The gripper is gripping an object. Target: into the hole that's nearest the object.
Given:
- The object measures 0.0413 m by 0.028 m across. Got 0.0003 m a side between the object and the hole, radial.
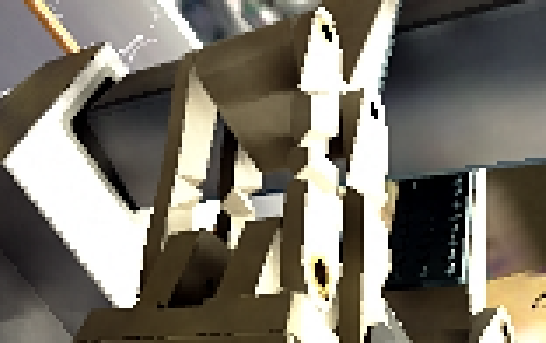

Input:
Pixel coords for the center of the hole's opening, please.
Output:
(122, 143)
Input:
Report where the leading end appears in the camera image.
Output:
(130, 141)
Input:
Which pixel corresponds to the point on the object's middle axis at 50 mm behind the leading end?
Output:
(242, 117)
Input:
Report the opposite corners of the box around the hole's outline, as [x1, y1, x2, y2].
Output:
[67, 72, 171, 217]
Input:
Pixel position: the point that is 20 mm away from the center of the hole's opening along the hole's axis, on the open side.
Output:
(163, 135)
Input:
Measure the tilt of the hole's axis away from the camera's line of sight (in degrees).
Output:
44.4°
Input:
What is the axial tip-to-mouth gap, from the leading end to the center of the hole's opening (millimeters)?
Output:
1.6 mm
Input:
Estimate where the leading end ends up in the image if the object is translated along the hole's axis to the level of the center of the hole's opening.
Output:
(126, 141)
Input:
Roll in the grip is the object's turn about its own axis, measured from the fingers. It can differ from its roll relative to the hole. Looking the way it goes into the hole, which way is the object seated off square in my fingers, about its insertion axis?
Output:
Clockwise
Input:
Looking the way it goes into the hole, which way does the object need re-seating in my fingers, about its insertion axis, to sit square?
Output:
Counterclockwise
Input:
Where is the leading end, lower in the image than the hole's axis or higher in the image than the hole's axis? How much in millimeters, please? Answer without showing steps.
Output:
Higher, 0.3 mm
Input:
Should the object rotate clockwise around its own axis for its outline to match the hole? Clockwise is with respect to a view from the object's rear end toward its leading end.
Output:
No
